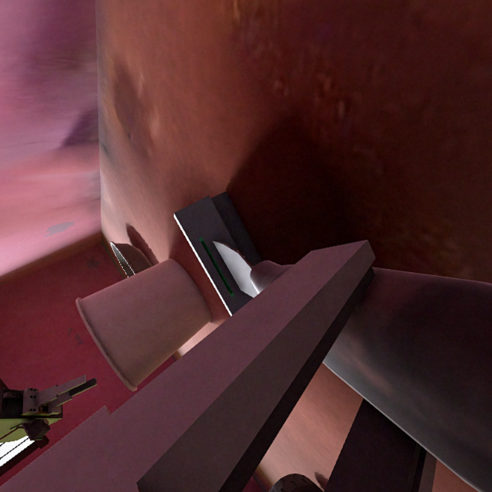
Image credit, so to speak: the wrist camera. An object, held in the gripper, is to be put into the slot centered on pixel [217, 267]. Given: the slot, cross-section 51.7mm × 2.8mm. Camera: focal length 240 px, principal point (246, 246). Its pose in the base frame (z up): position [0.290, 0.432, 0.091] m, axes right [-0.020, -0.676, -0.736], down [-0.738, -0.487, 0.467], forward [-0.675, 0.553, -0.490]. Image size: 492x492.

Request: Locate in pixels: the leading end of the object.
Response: (227, 265)
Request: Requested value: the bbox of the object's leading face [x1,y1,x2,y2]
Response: [212, 239, 241, 290]
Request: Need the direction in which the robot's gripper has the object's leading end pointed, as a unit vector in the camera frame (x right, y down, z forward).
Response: [-0.28, -0.02, 0.96]
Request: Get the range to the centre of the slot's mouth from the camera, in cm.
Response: 20.4 cm
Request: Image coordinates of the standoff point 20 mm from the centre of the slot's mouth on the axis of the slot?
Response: (221, 270)
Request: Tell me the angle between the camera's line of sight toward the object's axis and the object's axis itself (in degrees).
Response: 13 degrees
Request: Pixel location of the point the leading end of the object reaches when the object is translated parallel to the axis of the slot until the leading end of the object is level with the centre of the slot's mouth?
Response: (227, 265)
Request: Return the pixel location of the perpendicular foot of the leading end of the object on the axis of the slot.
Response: (217, 267)
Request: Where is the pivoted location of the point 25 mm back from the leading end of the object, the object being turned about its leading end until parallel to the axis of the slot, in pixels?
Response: (234, 269)
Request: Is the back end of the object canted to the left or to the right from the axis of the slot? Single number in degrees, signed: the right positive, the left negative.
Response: 0
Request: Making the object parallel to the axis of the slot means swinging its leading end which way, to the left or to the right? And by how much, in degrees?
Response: 0 degrees
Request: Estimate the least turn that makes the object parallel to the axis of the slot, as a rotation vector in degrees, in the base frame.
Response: [0, 0, 0]
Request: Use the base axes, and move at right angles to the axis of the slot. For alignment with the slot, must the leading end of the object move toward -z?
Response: no
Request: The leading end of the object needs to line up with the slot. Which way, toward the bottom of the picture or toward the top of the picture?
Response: down
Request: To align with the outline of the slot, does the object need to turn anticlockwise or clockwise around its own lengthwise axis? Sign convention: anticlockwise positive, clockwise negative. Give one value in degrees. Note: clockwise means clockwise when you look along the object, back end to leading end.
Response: -1
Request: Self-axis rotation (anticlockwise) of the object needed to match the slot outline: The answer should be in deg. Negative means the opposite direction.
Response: -1
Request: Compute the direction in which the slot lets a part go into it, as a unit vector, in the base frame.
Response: [-0.62, 0.74, -0.27]
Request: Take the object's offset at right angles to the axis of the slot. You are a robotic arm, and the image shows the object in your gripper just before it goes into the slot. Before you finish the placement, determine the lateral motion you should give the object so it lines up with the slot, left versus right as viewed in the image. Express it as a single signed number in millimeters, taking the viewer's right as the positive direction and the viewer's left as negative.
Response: -8 mm
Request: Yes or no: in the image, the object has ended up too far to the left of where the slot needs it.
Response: No
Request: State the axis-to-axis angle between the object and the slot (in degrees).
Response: 0 degrees
